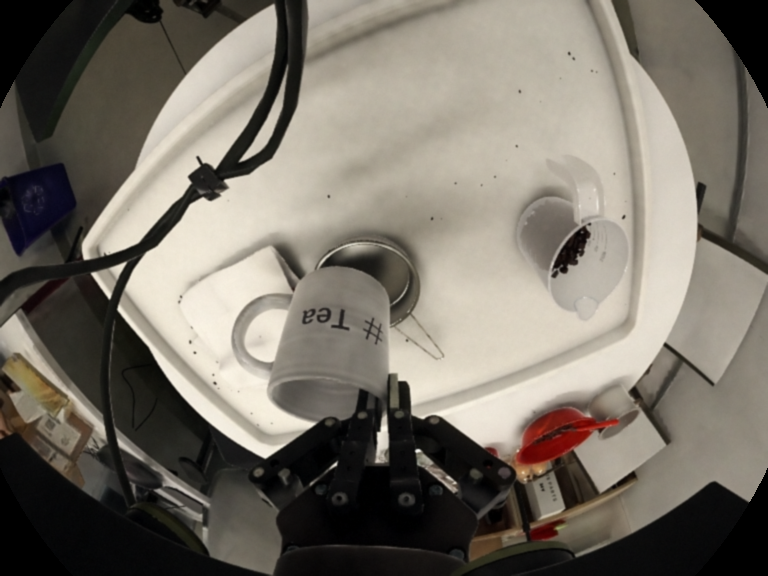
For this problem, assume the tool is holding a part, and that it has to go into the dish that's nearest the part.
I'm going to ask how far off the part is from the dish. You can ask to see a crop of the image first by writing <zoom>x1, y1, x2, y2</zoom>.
<zoom>200, 180, 480, 460</zoom>
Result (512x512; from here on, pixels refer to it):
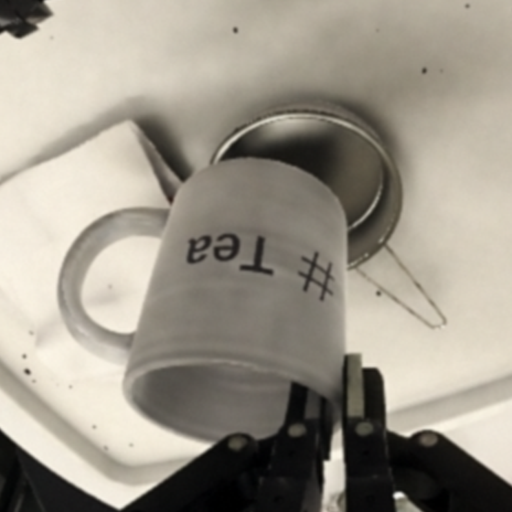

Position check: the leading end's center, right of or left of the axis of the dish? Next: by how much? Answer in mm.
Left, 19.4 mm

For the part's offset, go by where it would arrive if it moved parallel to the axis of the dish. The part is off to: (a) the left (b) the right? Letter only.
a

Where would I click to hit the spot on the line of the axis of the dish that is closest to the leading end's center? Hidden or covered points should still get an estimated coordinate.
(301, 222)

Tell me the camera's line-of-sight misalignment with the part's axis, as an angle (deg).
47 degrees

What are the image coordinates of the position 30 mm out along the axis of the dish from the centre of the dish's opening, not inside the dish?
(299, 240)

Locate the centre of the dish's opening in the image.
(302, 203)

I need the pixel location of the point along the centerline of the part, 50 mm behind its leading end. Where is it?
(245, 313)

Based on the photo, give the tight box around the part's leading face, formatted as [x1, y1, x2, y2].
[173, 156, 345, 276]

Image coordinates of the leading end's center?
(258, 223)

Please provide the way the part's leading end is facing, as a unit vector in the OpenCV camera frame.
[0.01, -0.69, 0.72]

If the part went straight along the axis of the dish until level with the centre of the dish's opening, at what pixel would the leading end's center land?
(262, 204)

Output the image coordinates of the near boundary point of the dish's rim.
(316, 119)

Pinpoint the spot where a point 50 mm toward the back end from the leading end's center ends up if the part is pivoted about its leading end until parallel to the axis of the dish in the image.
(244, 296)

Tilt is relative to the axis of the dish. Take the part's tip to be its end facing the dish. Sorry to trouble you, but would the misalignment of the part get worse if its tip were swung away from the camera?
No

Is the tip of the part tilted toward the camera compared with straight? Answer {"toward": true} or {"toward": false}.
{"toward": true}

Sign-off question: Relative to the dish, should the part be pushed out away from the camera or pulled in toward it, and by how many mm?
In toward the camera, 4.0 mm

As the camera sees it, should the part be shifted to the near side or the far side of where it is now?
the near side
